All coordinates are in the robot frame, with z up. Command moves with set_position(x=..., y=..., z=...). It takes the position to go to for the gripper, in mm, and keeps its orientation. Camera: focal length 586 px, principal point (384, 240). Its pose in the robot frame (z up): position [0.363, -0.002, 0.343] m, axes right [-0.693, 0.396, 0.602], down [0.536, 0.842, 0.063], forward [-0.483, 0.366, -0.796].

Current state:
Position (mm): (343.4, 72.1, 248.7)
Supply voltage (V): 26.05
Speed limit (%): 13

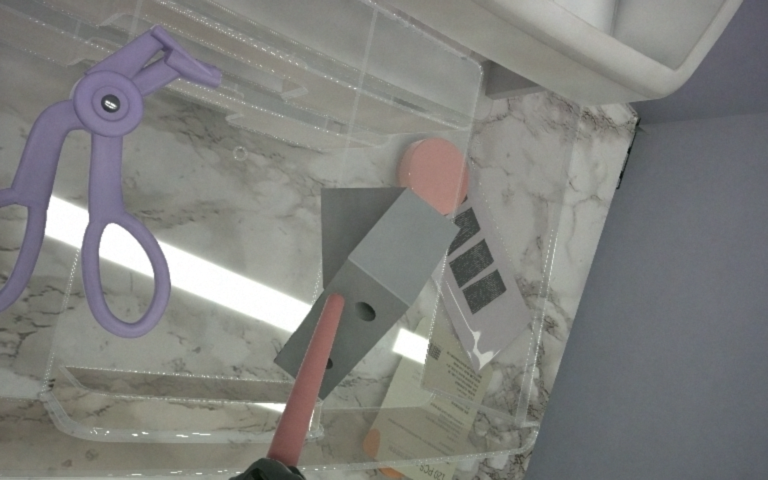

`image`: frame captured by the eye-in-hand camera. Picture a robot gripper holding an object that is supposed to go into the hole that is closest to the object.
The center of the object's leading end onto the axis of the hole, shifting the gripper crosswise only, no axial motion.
set_position(x=341.9, y=79.4, z=252.3)
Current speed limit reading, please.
13%
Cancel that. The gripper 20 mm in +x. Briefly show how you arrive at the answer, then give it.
Now at (343.4, 72.1, 248.7)
Move by (20.0, 0.0, 0.0)
x: 343.4 + 20.0 = 363.4
y: 72.1 + 0.0 = 72.1
z: 248.7 + 0.0 = 248.7
Answer: set_position(x=363.4, y=72.1, z=248.7)
